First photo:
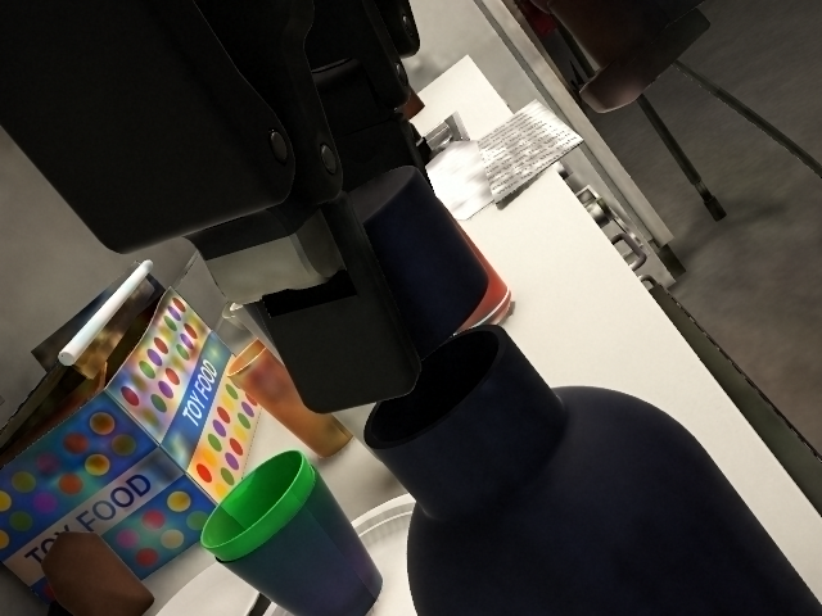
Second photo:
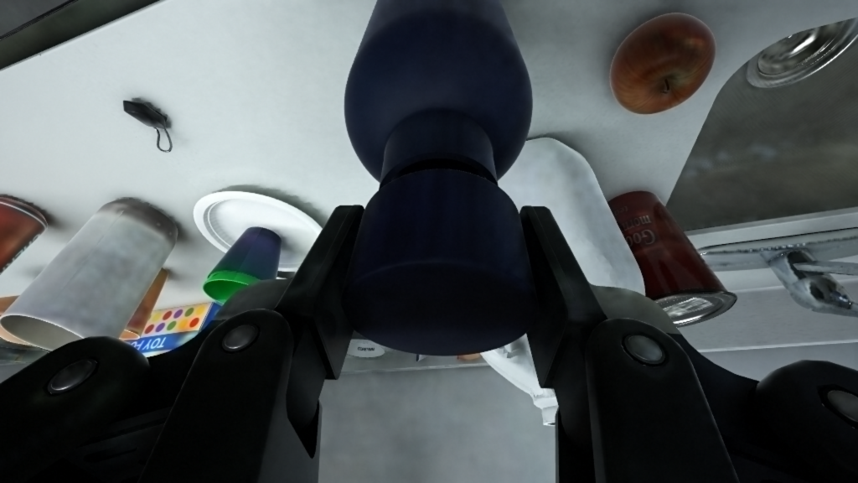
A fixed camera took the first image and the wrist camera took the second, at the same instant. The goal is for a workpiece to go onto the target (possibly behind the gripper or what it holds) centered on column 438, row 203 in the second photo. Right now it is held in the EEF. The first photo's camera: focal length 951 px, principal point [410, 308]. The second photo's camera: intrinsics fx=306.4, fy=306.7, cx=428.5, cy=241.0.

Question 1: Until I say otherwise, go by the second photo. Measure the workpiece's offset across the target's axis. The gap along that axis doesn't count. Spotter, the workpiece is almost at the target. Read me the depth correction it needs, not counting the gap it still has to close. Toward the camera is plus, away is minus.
-2 mm
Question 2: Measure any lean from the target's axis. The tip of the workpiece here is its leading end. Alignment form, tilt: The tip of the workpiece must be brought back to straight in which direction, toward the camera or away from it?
The tip must be brought back 4° toward the camera.
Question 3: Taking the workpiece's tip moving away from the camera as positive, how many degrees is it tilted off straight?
4°
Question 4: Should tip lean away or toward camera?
toward
